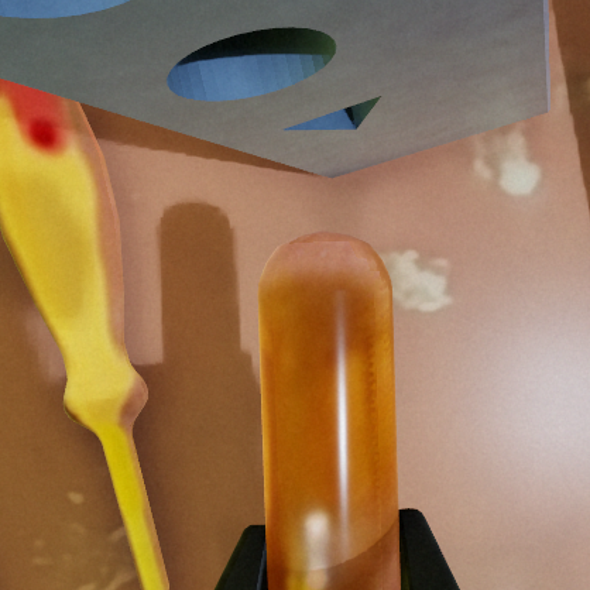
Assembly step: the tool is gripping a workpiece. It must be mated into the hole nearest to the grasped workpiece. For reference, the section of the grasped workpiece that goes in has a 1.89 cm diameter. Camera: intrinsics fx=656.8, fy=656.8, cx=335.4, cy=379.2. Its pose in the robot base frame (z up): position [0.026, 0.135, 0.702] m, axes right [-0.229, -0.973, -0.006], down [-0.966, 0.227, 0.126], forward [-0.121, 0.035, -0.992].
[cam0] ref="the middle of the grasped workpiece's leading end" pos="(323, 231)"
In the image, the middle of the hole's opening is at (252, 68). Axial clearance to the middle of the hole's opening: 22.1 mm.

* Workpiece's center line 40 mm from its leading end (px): (332, 510)
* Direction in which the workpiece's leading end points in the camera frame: [-0.03, -0.99, -0.12]
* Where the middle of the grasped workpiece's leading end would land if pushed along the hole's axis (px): (285, 68)
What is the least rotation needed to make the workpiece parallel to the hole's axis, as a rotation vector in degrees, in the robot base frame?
[0, 0, 11]
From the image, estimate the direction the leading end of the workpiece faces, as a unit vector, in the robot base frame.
[0.98, -0.20, 0.00]
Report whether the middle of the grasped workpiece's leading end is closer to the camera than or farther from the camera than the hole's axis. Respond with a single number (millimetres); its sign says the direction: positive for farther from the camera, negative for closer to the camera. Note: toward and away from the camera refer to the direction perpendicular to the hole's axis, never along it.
2.8
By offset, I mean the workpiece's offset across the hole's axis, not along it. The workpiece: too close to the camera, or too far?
Too far
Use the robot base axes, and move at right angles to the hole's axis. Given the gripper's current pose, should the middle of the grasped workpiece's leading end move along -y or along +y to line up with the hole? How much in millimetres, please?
+y, 4.1 mm
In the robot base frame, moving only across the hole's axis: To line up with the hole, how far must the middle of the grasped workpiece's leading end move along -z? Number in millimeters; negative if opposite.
-2.9
